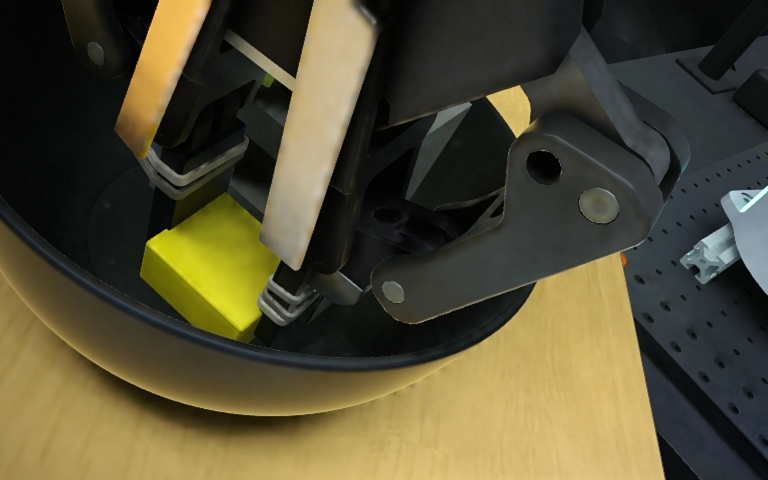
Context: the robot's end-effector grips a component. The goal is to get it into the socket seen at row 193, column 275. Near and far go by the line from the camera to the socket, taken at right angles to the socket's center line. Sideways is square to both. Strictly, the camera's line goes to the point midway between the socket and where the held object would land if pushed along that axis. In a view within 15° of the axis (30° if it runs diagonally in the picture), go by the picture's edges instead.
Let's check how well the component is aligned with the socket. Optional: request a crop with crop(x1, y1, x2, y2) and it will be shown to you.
crop(150, 20, 510, 380)
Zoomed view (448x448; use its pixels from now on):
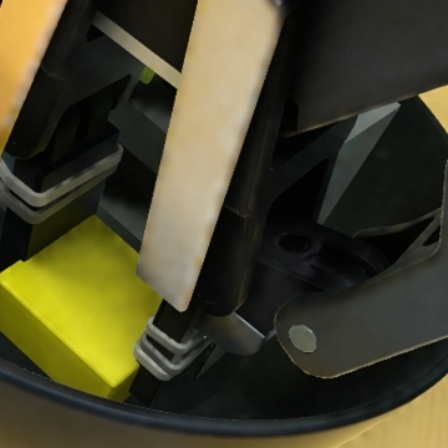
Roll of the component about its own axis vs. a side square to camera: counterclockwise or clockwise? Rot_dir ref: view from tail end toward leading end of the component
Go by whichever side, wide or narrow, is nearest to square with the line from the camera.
counterclockwise
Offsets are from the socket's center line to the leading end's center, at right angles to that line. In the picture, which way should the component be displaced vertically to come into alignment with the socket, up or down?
Up
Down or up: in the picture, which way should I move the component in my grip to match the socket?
up
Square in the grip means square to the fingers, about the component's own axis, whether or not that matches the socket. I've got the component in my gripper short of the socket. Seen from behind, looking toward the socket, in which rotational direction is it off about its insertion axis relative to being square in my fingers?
Clockwise
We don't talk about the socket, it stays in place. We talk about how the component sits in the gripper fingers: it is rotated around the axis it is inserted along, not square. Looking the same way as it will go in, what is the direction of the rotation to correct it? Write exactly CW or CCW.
CCW
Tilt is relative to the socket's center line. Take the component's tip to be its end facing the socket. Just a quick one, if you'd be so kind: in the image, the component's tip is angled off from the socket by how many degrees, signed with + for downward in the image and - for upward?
-3°
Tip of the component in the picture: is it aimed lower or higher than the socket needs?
higher
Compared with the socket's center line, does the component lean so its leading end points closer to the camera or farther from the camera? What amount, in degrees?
closer, 6 degrees
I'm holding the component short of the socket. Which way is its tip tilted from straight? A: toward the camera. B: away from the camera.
A
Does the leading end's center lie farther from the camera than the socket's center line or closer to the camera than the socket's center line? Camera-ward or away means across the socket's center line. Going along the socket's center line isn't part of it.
closer
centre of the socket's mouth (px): (156, 215)
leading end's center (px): (139, 280)
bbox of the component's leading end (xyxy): [78, 210, 204, 347]
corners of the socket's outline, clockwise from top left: (112, 135), (230, 237), (198, 292), (88, 195)
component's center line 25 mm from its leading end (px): (55, 342)
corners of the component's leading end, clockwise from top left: (92, 210), (204, 309), (183, 347), (78, 252)
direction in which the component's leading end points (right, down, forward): [0.55, -0.49, 0.67]
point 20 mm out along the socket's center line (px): (100, 248)
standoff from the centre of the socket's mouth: 22.6 mm
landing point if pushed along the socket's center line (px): (199, 239)
